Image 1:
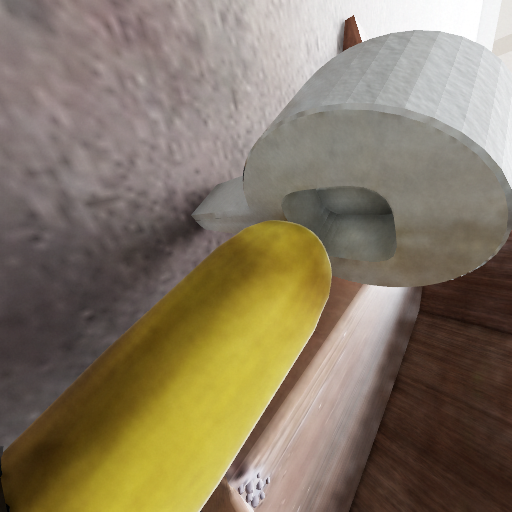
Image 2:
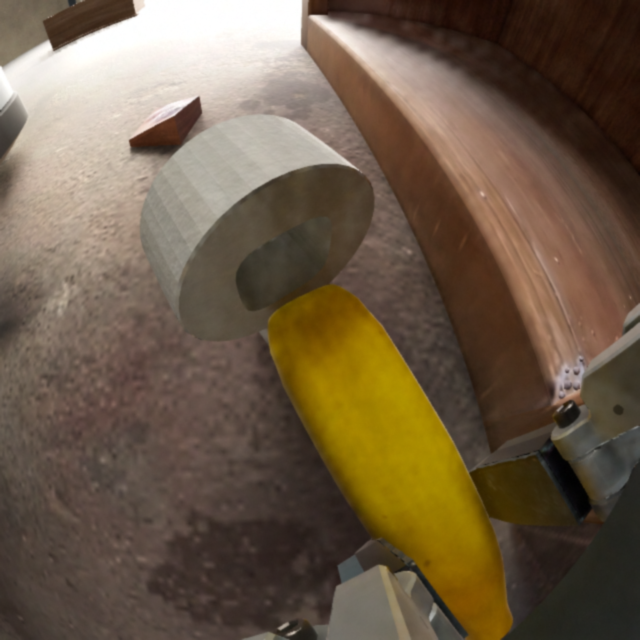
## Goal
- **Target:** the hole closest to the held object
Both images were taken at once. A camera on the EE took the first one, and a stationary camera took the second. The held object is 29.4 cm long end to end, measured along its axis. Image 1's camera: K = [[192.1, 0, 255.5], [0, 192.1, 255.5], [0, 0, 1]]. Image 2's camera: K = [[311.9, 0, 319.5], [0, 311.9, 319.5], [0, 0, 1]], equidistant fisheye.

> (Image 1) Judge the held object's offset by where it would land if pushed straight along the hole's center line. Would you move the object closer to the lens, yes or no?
Yes
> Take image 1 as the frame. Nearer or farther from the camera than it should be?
farther
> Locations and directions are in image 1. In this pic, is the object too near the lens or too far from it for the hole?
Too far
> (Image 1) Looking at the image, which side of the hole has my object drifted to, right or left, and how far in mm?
Left, 7.3 mm
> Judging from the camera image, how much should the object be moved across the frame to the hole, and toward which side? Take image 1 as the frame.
7.3 mm toward the right
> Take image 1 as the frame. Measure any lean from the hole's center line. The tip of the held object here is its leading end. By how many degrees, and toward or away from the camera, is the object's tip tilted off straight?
2 degrees, away from the camera.
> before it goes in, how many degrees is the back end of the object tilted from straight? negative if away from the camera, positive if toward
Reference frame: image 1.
+2°
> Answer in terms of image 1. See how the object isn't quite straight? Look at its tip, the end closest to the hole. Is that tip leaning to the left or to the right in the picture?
Right
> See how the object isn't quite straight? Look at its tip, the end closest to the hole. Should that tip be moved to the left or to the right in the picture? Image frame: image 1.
Left
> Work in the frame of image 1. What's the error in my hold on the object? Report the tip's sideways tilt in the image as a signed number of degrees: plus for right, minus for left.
10°
